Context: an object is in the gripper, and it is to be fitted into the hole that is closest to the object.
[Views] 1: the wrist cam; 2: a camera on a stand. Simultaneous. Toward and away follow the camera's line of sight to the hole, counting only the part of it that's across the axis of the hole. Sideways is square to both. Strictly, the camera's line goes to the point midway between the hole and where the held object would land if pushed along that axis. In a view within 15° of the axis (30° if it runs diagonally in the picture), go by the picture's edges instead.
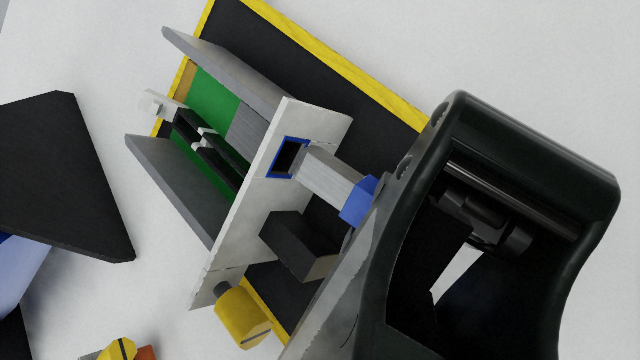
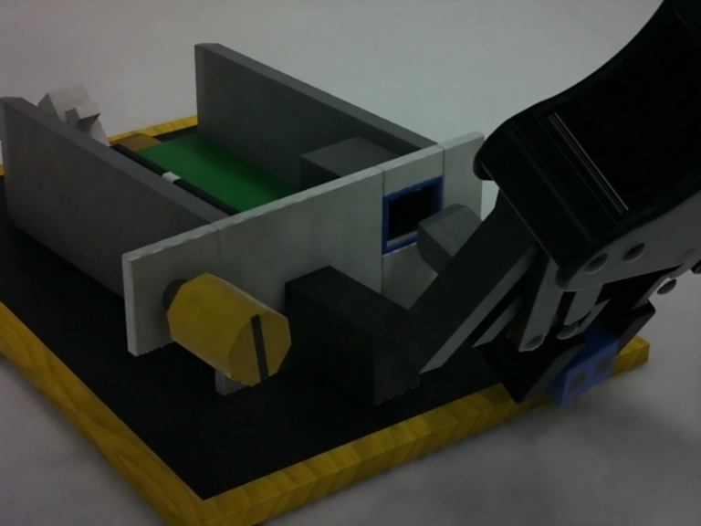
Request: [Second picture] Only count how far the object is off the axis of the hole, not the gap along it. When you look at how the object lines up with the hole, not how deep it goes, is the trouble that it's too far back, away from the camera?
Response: Yes

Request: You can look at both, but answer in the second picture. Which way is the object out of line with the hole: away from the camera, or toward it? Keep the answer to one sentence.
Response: It is out of line away from the camera.

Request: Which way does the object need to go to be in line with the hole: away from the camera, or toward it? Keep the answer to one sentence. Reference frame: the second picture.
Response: It needs to go toward the camera.

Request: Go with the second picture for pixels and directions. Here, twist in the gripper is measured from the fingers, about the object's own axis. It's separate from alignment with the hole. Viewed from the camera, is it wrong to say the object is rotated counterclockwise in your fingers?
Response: No

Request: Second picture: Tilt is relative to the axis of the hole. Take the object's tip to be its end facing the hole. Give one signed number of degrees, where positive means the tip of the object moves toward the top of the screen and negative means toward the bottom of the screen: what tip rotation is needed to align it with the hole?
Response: -15

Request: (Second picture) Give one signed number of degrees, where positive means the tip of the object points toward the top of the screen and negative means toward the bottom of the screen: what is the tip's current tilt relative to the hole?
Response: 15

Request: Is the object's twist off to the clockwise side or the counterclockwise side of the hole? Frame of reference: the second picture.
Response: counterclockwise

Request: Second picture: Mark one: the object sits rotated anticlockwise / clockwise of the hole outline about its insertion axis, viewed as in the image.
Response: anticlockwise

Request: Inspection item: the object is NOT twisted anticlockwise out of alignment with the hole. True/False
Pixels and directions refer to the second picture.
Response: False

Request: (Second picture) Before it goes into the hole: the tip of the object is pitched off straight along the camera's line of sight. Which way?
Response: Toward the lens

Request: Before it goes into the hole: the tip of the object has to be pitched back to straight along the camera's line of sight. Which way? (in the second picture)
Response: Away from the lens

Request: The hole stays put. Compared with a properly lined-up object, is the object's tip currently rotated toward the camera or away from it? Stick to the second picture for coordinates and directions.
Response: The tip is rotated 9° toward the camera.
